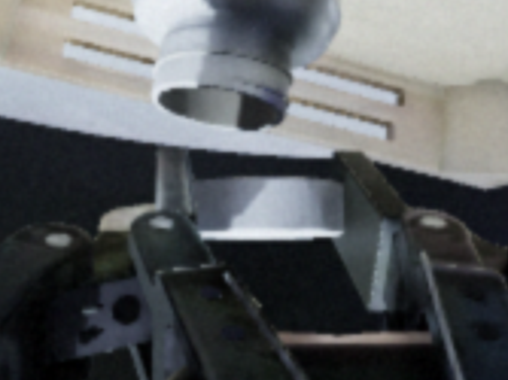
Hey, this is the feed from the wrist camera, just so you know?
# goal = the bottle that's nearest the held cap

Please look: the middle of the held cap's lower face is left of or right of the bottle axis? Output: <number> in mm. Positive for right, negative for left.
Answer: 13.5

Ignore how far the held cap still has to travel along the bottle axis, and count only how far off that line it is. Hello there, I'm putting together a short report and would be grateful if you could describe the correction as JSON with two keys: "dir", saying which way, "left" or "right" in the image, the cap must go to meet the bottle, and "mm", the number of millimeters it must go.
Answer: {"dir": "left", "mm": 13.5}

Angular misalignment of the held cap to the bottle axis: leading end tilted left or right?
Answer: Left

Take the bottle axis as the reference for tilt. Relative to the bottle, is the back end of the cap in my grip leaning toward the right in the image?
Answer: Yes

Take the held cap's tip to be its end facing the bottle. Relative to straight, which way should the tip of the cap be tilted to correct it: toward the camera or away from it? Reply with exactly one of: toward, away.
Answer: away

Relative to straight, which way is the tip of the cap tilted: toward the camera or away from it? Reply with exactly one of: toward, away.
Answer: toward

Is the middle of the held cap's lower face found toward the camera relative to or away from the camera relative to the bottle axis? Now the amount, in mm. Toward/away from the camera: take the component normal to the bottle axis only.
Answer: Can't tell exactly from this view: probably between 10.0 mm toward and 2.0 mm away. I'd look again from closer, or from another side.
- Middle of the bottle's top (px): (217, 109)
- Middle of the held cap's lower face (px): (259, 187)
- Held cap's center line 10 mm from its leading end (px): (260, 229)
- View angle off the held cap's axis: 83°
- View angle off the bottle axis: 72°
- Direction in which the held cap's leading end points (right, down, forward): [0.00, -0.98, 0.20]
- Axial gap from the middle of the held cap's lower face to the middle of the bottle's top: 19.5 mm
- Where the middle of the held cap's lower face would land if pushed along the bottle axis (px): (271, 111)
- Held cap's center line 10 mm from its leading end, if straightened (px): (253, 228)
